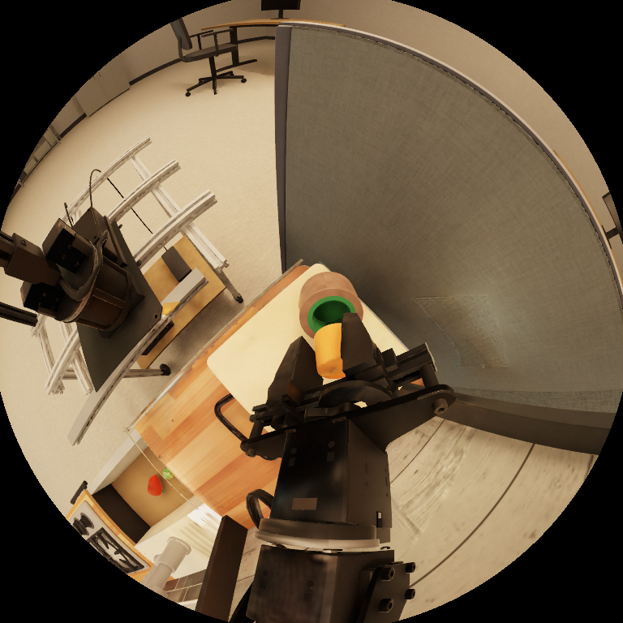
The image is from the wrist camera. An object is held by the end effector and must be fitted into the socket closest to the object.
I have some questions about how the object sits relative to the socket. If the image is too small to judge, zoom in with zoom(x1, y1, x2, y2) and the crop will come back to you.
zoom(280, 280, 380, 380)
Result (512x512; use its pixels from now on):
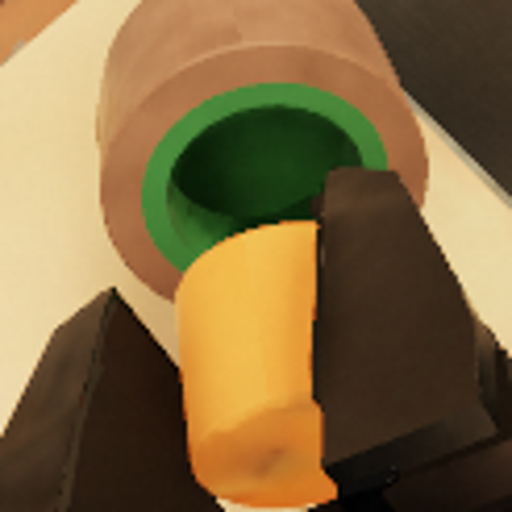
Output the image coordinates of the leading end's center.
(280, 288)
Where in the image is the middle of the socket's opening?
(267, 193)
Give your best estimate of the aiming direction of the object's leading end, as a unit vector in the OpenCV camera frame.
[-0.08, -0.70, 0.71]
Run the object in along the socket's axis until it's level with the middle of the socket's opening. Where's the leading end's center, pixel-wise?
(264, 210)
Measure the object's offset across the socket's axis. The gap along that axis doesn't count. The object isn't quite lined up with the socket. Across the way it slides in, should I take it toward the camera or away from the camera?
toward
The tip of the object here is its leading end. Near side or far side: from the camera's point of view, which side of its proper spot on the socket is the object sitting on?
Far side
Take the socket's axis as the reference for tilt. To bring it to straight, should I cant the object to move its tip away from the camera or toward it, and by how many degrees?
Tip away from the camera, 14°
